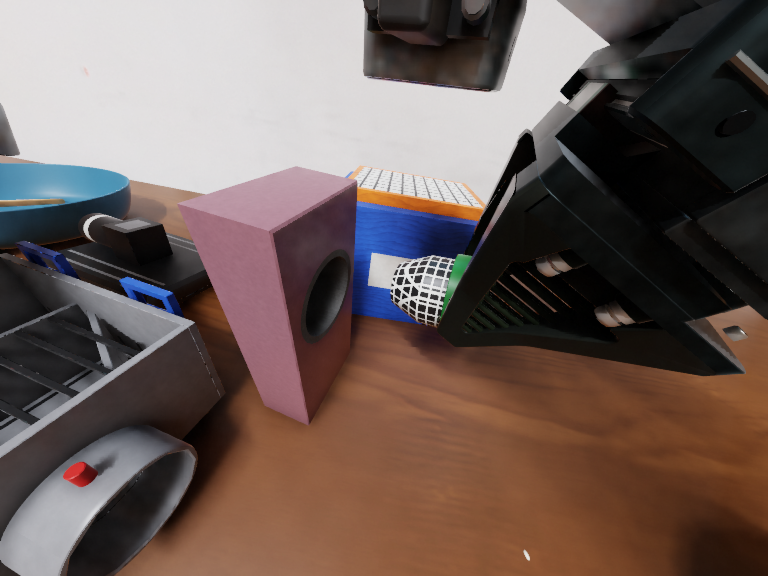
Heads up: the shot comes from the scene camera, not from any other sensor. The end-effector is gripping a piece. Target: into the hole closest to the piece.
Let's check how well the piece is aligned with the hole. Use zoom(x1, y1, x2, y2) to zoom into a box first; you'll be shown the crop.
zoom(280, 160, 490, 370)
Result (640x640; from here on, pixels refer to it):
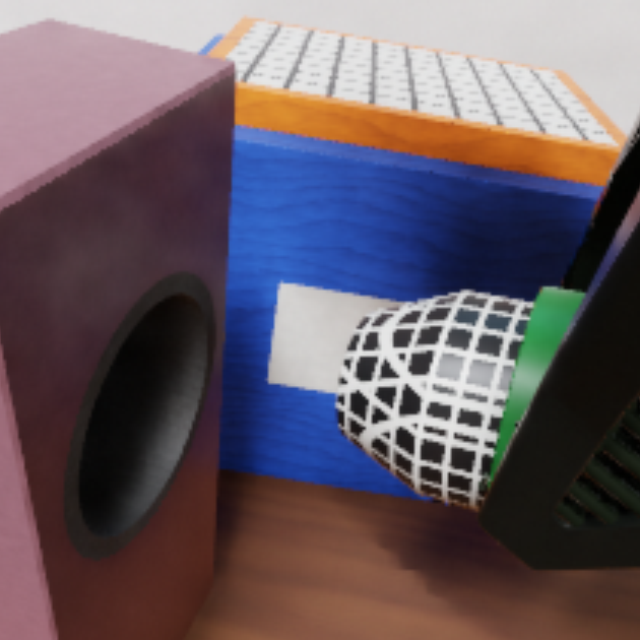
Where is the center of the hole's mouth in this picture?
(151, 416)
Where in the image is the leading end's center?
(360, 374)
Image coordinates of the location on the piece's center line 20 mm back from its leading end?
(461, 397)
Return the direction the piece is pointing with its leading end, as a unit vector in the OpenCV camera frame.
[-0.91, -0.22, 0.34]
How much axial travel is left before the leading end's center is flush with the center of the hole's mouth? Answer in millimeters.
30.3 mm
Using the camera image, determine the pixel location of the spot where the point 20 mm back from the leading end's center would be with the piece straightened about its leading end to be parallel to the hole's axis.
(460, 405)
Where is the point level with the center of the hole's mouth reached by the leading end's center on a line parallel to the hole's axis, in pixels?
(217, 330)
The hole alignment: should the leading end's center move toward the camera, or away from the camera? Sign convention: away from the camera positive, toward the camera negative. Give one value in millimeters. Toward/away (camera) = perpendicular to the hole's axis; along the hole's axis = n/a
-18.7
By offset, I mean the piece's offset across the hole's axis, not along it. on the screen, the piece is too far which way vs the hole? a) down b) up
b
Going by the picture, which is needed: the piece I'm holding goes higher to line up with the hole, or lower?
lower
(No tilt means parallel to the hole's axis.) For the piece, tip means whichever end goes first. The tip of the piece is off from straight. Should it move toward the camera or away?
toward
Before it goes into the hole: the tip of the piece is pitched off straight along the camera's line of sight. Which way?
Away from the lens
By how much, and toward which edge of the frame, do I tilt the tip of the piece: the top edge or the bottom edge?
3.4° toward the top edge
